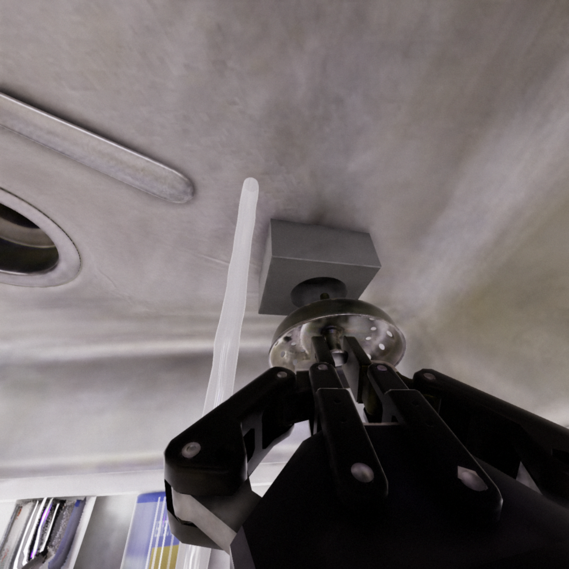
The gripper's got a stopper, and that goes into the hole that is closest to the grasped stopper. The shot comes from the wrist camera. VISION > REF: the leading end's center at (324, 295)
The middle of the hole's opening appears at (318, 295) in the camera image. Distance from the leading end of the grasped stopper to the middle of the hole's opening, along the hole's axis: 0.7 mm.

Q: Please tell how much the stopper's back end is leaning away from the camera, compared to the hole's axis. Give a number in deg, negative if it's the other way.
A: -10

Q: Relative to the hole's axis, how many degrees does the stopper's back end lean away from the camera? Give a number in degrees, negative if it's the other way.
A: -10
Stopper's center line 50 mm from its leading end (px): (335, 356)
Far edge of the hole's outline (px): (321, 310)
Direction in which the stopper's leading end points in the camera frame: [-0.02, -0.68, 0.73]
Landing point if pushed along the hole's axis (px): (324, 294)
